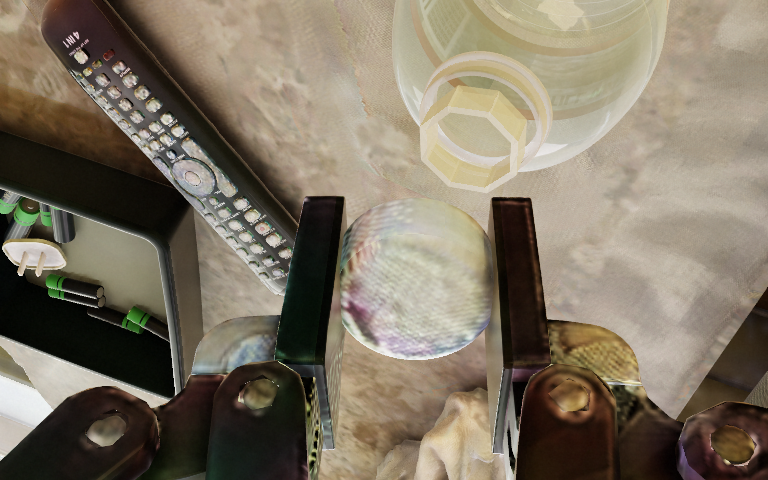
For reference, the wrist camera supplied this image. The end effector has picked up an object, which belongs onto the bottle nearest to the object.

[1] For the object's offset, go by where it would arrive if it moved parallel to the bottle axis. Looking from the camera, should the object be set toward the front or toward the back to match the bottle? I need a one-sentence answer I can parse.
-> It should be set toward the back.

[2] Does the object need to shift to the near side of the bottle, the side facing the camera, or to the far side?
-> far

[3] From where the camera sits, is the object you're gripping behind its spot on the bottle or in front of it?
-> In front

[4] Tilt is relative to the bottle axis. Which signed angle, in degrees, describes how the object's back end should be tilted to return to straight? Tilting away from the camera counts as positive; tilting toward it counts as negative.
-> +14°

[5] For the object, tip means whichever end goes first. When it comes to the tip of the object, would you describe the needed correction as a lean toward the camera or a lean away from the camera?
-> Toward

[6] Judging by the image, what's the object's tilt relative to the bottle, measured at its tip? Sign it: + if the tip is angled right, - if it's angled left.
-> -14°

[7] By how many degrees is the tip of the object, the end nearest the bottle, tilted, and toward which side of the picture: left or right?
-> 14° to the left
